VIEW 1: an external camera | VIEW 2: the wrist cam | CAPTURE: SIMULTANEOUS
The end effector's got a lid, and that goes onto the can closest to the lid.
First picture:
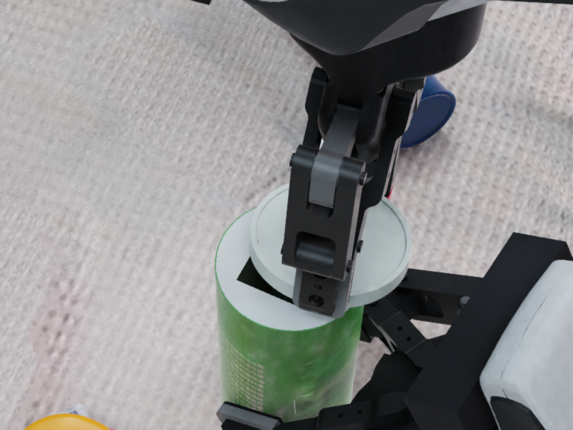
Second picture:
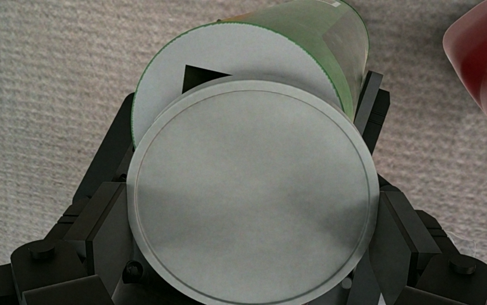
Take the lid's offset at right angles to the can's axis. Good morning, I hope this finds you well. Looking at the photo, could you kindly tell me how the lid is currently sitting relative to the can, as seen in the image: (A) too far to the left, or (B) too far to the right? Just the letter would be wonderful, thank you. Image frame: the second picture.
B
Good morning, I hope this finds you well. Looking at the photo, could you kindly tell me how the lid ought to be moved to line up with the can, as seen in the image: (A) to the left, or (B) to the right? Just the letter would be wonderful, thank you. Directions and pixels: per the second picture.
A
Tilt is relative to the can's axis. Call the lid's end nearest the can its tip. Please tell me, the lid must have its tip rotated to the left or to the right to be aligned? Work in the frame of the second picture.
To the right.
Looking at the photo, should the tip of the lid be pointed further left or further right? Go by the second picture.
It should be pointed further right.
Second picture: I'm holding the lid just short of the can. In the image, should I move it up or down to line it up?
up
